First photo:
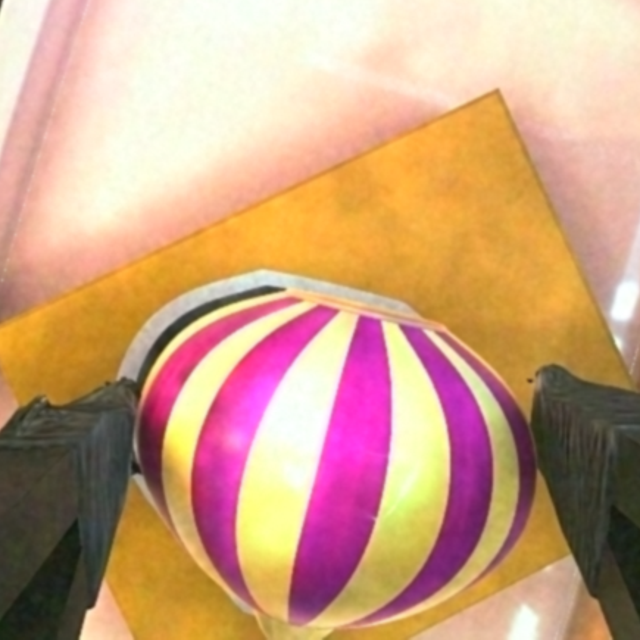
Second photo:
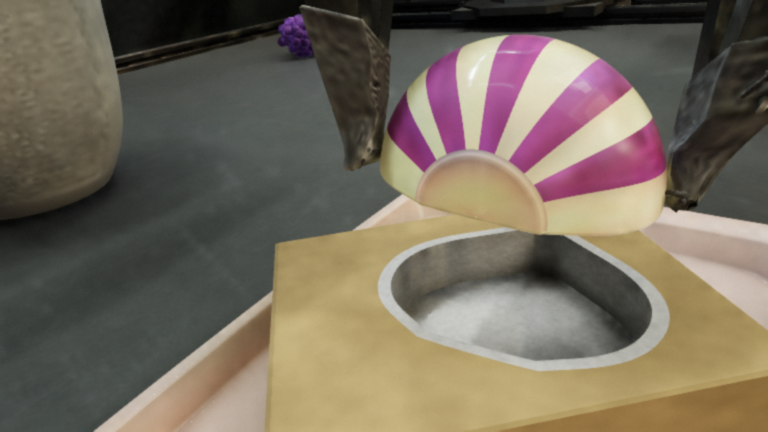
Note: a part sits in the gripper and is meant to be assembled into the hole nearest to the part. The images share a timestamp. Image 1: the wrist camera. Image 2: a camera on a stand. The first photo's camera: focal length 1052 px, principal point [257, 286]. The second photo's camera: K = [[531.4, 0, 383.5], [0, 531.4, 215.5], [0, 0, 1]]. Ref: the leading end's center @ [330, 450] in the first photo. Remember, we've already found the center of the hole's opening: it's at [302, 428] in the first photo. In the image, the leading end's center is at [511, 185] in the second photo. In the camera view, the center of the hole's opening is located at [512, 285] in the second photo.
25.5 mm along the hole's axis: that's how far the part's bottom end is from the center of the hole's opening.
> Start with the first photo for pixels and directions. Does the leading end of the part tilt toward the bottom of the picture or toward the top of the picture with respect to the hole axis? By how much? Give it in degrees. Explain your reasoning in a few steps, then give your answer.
Leading end at [330, 450]
30 mm back along its center line: [346, 503]
If it were straight, that would be at [375, 492]
The difference has a component of 11.3 px toward the bottom of the picture
At about 8.59 px/mm, that's 11.3 / 8.59 = 1.3 mm
Its rear end leans asin(1.3 / 30) = 2° that way, so its leading end points toward the top of the picture
Final answer: 2 degrees up
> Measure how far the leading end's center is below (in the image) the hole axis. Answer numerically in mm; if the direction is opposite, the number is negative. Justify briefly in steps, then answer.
Leading end at [330, 450], hole at [302, 428]
Gap along the axis ≈ 25.5 mm
Pushed straight in, it lands at [304, 426]
Its miss has a component of 1.9 px toward the top of the picture
Scale that way ≈ 5.92 px/mm
Offset = 1.9 / 5.92 = 0.3 mm
Final answer: -0.3
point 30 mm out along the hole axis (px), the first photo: [334, 458]
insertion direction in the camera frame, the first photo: [-0.10, -0.01, 0.99]
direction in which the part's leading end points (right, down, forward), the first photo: [0.01, -0.05, 1.00]
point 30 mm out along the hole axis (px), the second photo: [513, 164]
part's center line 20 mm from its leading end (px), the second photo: [524, 89]
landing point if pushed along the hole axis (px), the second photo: [511, 286]
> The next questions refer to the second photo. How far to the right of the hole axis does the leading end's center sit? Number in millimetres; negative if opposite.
-0.4
